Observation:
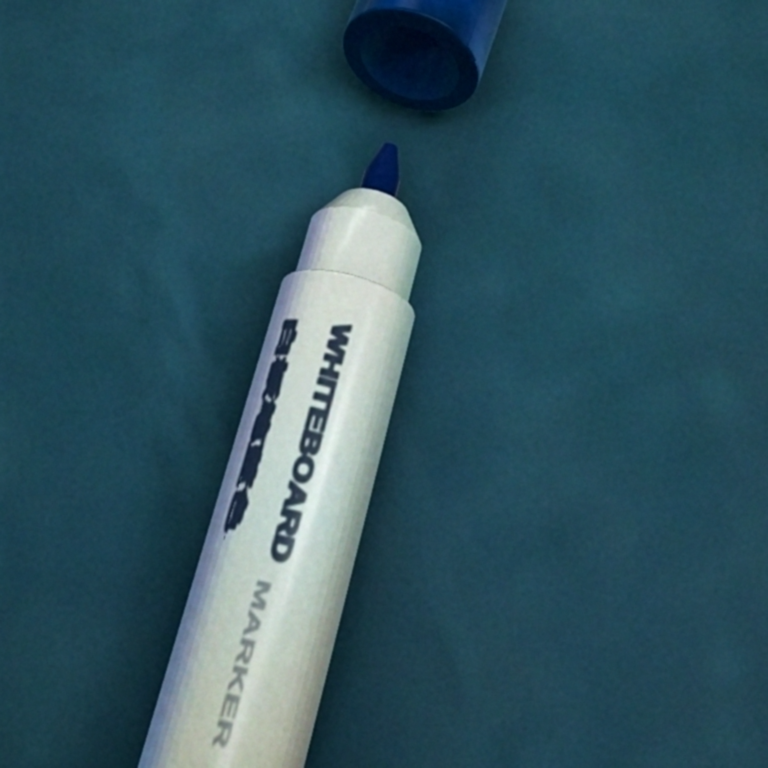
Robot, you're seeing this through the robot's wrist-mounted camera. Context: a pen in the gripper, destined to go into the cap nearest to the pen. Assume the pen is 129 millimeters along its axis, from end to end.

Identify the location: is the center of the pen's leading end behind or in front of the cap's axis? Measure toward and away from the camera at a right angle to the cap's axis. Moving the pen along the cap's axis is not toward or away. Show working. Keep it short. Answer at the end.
Leading end at (390, 147), cap at (409, 64)
Gap along the axis ≈ 17.4 mm
Pushed straight in, it lands at (431, 34)
Its miss has a component of 36.3 px toward the viewer
Scale that way ≈ 5.15 px/mm
Offset = 36.3 / 5.15 = 7.0 mm
Final answer: in front
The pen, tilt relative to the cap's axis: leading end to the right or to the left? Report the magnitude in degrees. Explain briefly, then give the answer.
Leading end at (390, 147)
50 mm back along its center line: (277, 560)
If it were straight, that would be at (241, 549)
The difference has a component of 38.9 px to the right
At about 9.73 px/mm, that's 38.9 / 9.73 = 4.0 mm
Its rear end leans asin(4.0 / 50) = 5° that way, so its leading end points to the left
Final answer: 5° left
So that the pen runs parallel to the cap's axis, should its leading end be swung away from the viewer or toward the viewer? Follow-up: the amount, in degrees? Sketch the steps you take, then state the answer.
If it were straight, the pen would be seen about 58° from end-on
It's seen about 59° from end-on
Its rear end leans 59 - 58 = 1° away from the viewer, so its leading end points toward the viewer
Final answer: 1° away
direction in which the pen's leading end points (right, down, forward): [0.24, -0.93, 0.27]
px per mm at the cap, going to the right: 7.5
